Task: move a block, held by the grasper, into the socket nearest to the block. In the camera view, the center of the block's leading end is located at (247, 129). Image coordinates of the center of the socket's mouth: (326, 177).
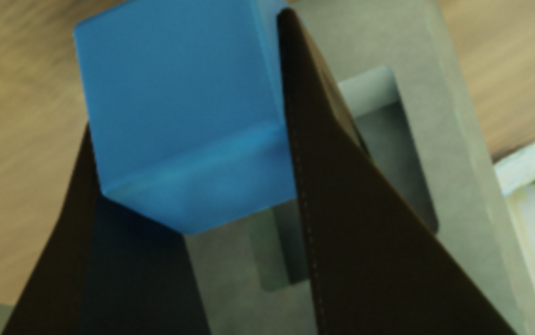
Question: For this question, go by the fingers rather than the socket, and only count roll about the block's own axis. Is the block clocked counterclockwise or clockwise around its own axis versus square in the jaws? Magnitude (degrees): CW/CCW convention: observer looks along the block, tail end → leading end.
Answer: counterclockwise, 1 deg
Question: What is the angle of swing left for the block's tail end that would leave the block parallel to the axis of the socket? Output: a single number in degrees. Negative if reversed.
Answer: 1
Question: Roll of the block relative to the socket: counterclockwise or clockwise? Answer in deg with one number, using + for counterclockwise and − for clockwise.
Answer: 0
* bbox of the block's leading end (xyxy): [155, 19, 350, 240]
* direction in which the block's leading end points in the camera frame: [0.44, 0.28, 0.85]
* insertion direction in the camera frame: [0.45, 0.30, 0.84]
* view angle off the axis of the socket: 27 deg
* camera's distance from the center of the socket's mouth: 21.7 cm
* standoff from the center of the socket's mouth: 29 mm
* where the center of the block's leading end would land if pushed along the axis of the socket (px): (309, 178)
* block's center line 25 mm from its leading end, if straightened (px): (179, 75)
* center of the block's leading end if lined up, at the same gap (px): (266, 127)
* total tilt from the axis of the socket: 1 deg
